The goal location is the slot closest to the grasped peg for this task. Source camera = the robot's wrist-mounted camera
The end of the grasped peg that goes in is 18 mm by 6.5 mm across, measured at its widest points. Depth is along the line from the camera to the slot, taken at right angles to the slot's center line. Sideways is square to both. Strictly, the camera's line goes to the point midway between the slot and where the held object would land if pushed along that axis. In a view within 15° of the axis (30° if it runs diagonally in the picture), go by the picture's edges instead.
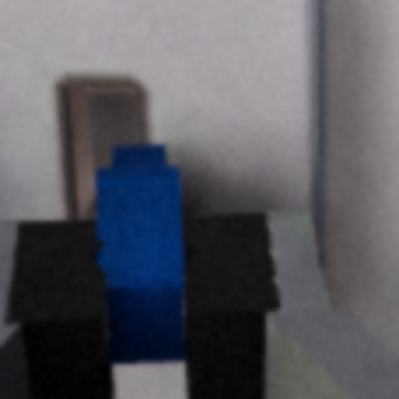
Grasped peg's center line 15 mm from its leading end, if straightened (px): (119, 274)
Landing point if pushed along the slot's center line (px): (146, 201)
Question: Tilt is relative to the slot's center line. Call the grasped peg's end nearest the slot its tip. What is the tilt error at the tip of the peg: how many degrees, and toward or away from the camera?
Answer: 4° away from the camera
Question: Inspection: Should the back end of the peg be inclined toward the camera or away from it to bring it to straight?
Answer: The back end should be inclined 4° away from the camera.
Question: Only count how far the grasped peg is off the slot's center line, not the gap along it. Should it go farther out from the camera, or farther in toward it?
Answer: Farther in toward the camera, 3.0 mm.
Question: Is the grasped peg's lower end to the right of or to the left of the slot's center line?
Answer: Right
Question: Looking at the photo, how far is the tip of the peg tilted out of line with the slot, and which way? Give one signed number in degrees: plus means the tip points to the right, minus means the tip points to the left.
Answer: -9°
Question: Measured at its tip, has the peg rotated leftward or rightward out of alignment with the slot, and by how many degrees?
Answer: Leftward, 9°
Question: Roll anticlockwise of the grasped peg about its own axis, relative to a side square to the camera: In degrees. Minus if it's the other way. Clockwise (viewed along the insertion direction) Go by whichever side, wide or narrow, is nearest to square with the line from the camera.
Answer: +3
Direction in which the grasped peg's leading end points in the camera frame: [-0.07, -0.38, 0.92]
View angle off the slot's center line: 29°
